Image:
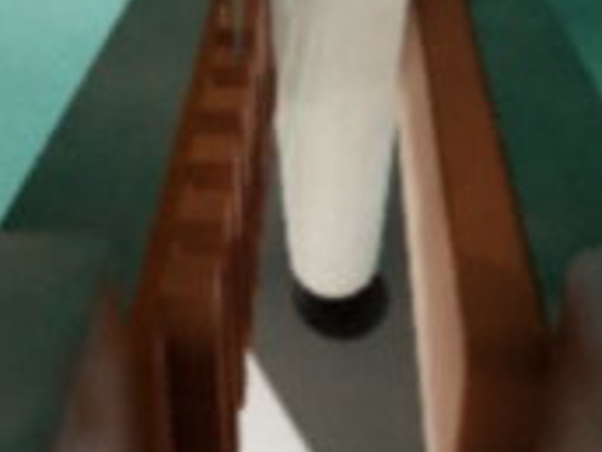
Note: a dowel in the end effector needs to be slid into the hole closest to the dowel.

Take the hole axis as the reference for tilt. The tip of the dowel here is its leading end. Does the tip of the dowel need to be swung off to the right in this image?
No.
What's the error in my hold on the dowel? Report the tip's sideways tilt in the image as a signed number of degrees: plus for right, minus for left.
2°
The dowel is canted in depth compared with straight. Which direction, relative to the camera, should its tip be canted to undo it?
Toward the camera
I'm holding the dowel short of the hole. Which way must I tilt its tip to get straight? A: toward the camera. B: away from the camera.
A
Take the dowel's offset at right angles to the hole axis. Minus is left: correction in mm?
1.6 mm
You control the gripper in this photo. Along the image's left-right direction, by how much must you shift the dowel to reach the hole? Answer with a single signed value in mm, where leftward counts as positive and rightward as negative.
-1.6 mm
